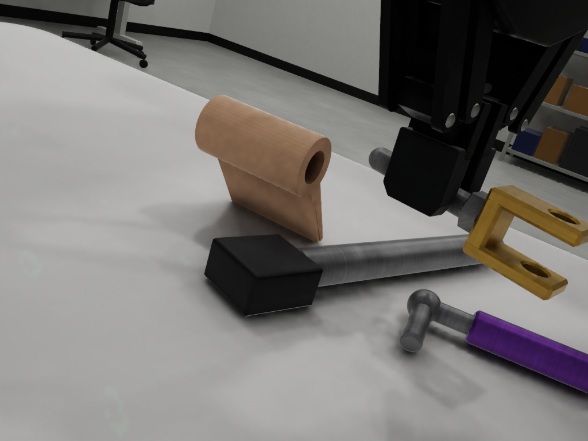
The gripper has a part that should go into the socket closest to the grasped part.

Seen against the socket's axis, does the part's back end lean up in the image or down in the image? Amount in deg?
Down, 6°
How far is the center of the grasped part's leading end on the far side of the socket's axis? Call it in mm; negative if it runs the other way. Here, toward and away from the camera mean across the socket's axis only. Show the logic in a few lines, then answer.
Leading end at [371, 154], socket at [314, 167]
Gap along the axis ≈ 14.9 mm
Pushed straight in, it lands at [328, 136]
Its miss has a component of 0.7 px farther from the camera
Scale that way ≈ 1.32 px/mm
Offset = 0.7 / 1.32 = 0.5 mm
So: 0.5
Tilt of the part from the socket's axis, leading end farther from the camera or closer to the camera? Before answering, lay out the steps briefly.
If it were straight, the part would be seen about 71° from end-on
It's seen about 59° from end-on
Its back end leans 71 - 59 = 12° closer to the camera, so its leading end points farther from the camera
So: Farther
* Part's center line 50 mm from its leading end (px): [524, 238]
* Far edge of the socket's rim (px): [321, 169]
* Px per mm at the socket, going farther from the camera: 1.3
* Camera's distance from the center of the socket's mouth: 18.2 cm
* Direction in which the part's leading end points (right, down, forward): [-0.68, -0.48, 0.56]
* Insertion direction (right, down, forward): [-0.83, -0.40, 0.40]
